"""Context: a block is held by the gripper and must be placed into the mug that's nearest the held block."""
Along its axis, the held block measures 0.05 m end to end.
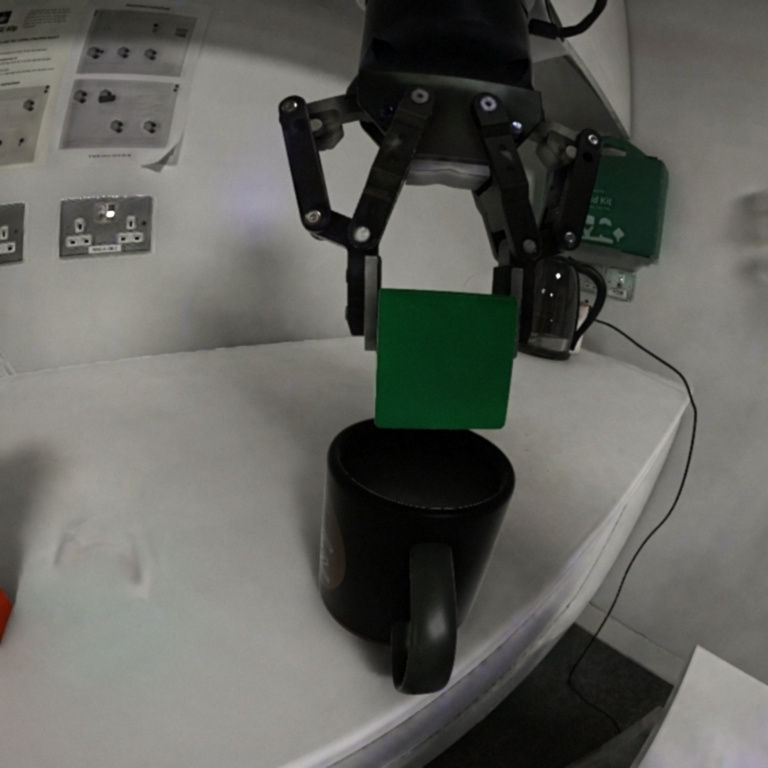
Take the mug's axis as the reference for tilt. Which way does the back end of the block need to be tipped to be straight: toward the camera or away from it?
The back end needs to be tipped toward the camera.
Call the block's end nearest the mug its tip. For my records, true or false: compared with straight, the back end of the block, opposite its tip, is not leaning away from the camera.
False
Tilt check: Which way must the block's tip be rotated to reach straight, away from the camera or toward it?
The tip must be rotated 4.3° away from the camera.
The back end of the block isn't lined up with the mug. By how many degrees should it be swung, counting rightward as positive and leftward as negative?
+5.2°
